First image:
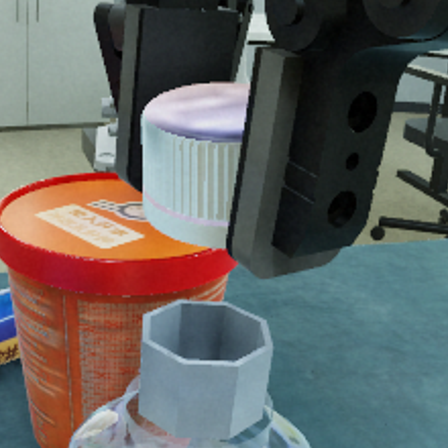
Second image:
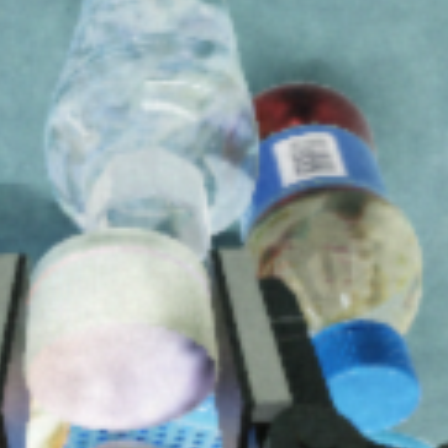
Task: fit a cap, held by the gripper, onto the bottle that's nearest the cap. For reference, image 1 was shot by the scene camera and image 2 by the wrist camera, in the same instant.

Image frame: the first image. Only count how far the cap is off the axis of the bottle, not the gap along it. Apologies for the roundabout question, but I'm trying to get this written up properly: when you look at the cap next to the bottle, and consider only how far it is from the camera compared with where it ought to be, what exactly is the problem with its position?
It's too far from the camera

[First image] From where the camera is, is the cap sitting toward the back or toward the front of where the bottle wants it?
back

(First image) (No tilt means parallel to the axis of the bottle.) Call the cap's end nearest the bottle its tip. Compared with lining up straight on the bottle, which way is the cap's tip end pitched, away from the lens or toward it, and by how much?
Away from the lens, 8°

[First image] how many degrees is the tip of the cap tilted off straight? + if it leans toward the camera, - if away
-8°

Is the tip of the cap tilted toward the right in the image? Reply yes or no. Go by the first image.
yes

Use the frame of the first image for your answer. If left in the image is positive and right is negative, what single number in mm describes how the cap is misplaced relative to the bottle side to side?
-1.8 mm

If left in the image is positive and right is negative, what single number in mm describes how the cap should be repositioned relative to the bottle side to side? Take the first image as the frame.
+1.8 mm
